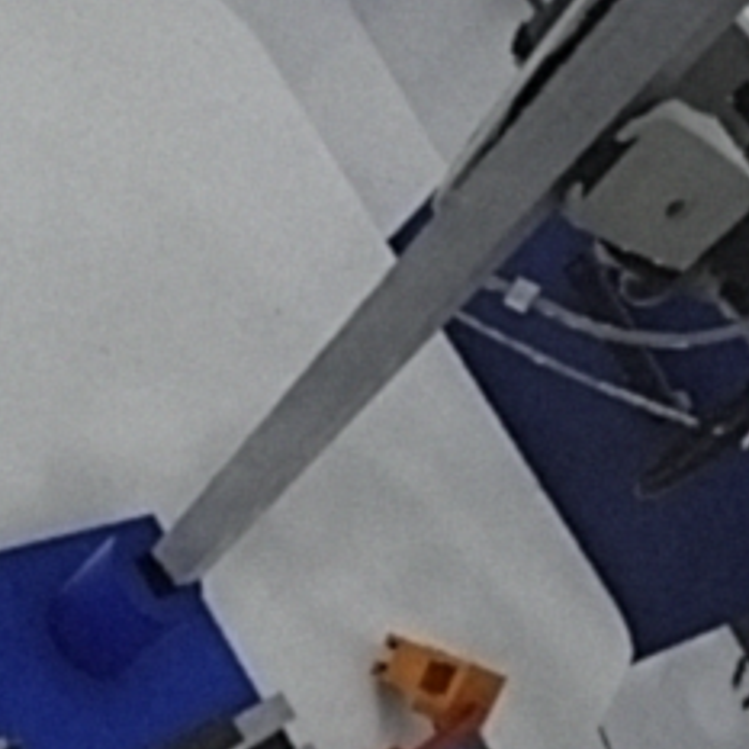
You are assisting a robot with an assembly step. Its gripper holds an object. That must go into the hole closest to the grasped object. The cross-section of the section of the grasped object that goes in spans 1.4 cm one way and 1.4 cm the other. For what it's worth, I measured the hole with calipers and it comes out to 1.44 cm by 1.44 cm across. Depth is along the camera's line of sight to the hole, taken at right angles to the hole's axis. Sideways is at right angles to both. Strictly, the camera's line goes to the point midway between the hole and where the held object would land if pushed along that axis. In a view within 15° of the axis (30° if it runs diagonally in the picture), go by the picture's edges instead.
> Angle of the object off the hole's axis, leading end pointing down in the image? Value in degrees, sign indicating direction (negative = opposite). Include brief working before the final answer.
Leading end at (177, 564)
50 mm back along its center line: (285, 444)
If it were straight, that would be at (293, 462)
The difference has a component of 19.0 px up in the image
At about 3.88 px/mm, that's 19.0 / 3.88 = 4.9 mm
Its back end leans asin(4.9 / 50) = 6° that way, so its leading end points down in the image
Answer: 6
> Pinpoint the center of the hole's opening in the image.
(159, 572)
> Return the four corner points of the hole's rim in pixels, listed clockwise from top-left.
(131, 556), (162, 547), (186, 588), (156, 598)
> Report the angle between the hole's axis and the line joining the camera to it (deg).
51°
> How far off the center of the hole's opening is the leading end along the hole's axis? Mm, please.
7.6 mm
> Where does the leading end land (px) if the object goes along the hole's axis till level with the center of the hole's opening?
(162, 577)
